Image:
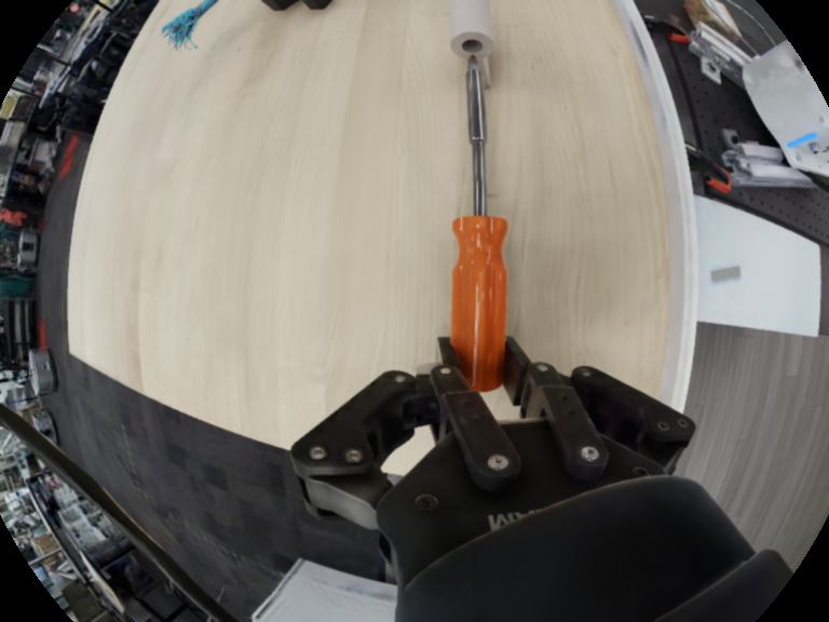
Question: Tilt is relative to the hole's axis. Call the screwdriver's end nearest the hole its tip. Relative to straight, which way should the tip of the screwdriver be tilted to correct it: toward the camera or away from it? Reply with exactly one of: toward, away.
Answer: away
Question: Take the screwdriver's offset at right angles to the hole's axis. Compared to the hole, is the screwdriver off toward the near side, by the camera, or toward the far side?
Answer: Toward the far side, 2.0 mm.
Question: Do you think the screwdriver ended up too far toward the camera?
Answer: No
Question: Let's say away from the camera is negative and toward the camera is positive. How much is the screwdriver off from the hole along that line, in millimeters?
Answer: -2.0 mm
